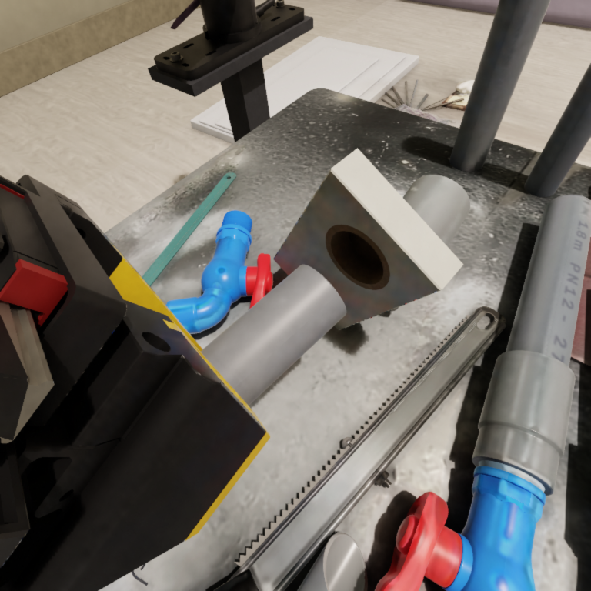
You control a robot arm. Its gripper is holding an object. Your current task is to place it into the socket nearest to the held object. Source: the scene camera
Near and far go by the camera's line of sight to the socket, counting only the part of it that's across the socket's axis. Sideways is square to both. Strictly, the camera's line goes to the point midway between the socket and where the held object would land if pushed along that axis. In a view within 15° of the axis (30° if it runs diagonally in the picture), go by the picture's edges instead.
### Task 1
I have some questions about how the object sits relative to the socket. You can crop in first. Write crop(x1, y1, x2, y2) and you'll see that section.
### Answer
crop(210, 240, 440, 470)
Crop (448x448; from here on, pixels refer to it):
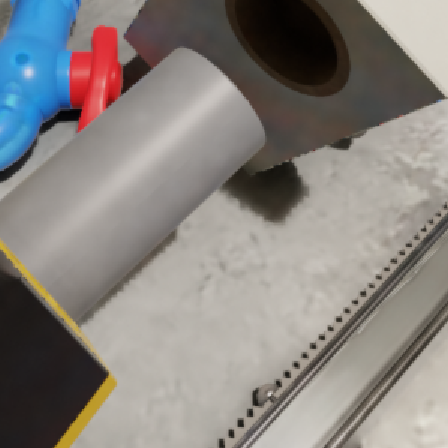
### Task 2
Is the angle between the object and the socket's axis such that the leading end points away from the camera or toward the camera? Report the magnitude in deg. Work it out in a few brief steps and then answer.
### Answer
If it were straight, the object would be seen about 64° from end-on
It's seen about 74° from end-on
Its rear end leans 74 - 64 = 10° away from the camera, so its leading end points toward the camera
Answer: 10° toward
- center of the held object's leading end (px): (219, 97)
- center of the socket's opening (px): (283, 36)
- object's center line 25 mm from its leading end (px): (131, 176)
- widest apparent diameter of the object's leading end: 130 px
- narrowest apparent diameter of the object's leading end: 37 px
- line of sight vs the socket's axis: 57°
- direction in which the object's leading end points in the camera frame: [0.73, -0.64, 0.22]
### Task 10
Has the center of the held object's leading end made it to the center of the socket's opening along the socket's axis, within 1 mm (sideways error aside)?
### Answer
no
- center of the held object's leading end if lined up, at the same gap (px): (220, 96)
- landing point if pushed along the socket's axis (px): (281, 38)
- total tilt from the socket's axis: 9°
